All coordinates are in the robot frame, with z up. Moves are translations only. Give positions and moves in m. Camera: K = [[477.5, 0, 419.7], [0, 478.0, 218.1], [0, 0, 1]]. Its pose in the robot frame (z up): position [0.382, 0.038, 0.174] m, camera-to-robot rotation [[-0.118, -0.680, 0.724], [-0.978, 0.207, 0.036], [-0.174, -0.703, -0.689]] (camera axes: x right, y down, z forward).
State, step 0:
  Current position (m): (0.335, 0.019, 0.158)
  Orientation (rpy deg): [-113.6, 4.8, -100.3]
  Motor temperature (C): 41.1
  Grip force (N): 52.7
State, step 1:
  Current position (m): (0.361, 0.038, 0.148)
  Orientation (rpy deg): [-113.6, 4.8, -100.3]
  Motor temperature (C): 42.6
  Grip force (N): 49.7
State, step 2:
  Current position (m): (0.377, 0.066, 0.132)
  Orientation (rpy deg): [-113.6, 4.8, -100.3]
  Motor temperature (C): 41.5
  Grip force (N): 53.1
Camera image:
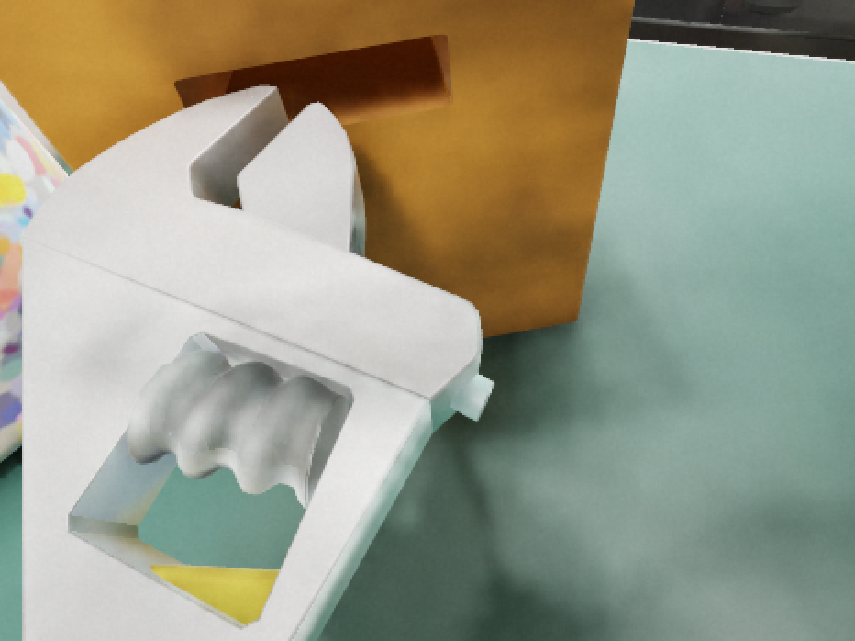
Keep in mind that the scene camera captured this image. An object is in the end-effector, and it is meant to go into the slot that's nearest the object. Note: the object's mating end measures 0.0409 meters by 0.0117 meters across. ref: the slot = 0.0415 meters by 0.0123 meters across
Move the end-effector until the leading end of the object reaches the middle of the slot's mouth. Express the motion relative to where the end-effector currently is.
(0.002, -0.008, 0.000)

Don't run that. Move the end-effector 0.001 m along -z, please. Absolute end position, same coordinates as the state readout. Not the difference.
(0.377, 0.066, 0.131)

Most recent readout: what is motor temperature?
41.5 C
